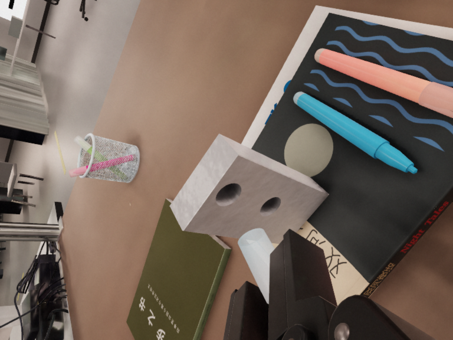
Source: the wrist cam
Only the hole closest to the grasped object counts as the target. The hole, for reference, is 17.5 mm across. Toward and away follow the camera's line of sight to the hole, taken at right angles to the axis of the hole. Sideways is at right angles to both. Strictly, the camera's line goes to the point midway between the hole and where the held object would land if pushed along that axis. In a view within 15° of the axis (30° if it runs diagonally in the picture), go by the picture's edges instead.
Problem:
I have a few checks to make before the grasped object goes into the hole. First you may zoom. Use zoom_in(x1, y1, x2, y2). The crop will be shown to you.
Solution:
zoom_in(170, 140, 330, 300)
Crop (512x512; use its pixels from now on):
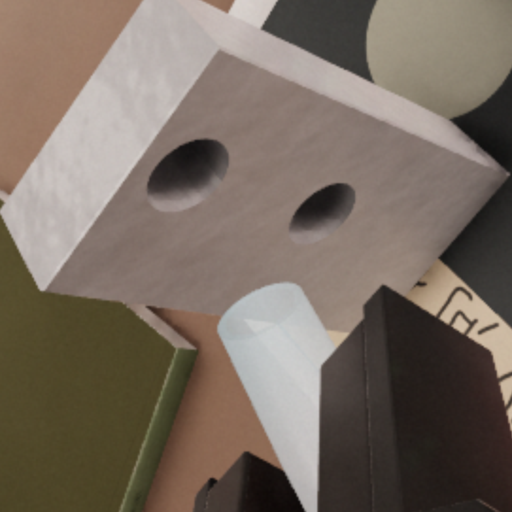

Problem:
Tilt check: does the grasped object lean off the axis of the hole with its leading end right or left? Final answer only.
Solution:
Right

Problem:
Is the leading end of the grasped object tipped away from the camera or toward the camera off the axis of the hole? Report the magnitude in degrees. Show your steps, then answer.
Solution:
If it were straight, the grasped object would be seen about 61° from end-on
It's seen about 65° from end-on
Its tail end leans 65 - 61 = 4° away from the camera, so its leading end points toward the camera
Final answer: 4° toward

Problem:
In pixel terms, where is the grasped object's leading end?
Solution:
[260, 312]

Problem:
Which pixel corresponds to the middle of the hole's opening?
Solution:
[188, 176]

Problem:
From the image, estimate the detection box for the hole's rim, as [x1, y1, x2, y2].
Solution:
[146, 138, 228, 212]

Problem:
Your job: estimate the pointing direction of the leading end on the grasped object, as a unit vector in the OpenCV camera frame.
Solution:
[-0.39, -0.68, 0.63]

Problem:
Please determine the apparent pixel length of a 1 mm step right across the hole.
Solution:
5.4

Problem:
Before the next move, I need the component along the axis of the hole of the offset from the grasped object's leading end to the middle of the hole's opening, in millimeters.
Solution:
31.7

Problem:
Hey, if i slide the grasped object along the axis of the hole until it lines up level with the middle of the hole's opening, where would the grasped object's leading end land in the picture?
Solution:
[170, 188]

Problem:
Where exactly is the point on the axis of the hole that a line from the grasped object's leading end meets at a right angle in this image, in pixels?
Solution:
[280, 298]

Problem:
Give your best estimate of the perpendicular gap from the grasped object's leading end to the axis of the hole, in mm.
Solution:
4.0
